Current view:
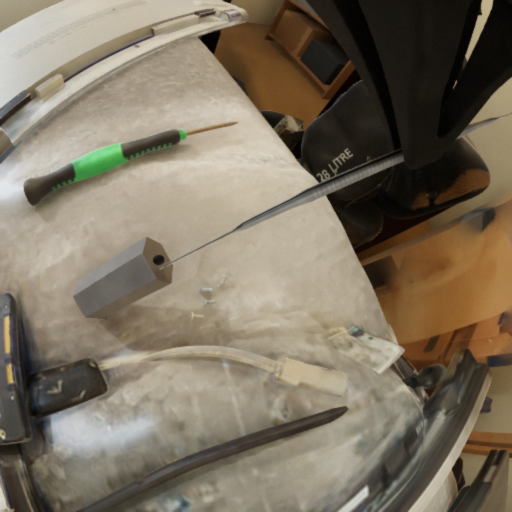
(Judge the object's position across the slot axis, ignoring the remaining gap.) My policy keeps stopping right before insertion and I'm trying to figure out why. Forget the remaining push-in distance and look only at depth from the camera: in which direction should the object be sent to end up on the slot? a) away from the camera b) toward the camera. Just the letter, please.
a
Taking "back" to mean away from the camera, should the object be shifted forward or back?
back
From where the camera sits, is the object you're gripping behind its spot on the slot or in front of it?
In front
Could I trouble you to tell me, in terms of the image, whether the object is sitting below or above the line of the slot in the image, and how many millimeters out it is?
Below, 3 mm
